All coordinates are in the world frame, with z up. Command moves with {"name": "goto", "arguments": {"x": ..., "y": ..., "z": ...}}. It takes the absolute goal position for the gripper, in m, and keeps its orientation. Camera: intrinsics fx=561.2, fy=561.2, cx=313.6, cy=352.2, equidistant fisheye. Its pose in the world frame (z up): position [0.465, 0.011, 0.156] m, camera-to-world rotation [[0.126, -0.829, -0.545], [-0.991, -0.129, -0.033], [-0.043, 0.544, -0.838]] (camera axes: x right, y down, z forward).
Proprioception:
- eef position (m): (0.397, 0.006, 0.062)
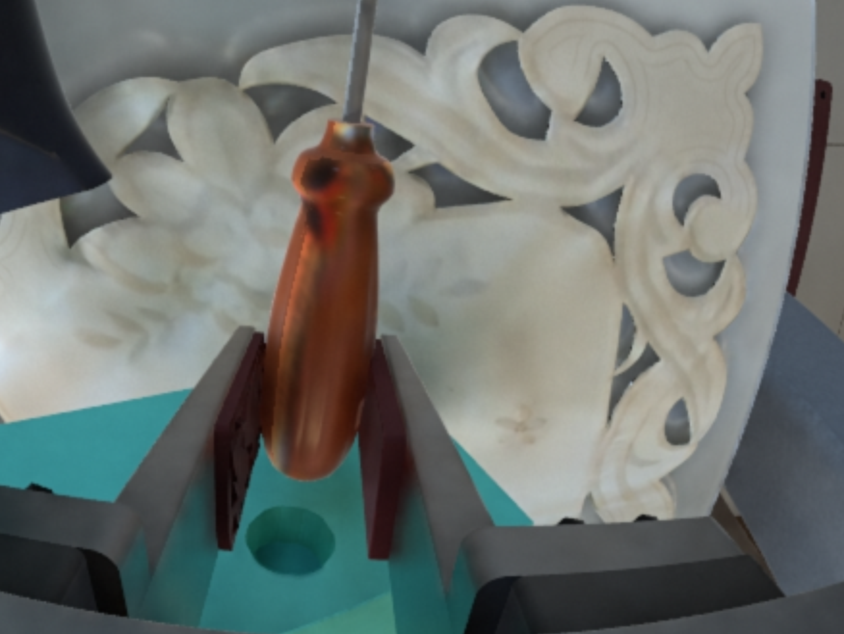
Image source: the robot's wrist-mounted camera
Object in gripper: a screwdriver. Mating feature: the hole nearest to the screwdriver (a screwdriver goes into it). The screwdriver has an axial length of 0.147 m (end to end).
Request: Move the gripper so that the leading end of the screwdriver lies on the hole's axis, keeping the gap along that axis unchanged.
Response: {"name": "goto", "arguments": {"x": 0.397, "y": 0.006, "z": 0.062}}
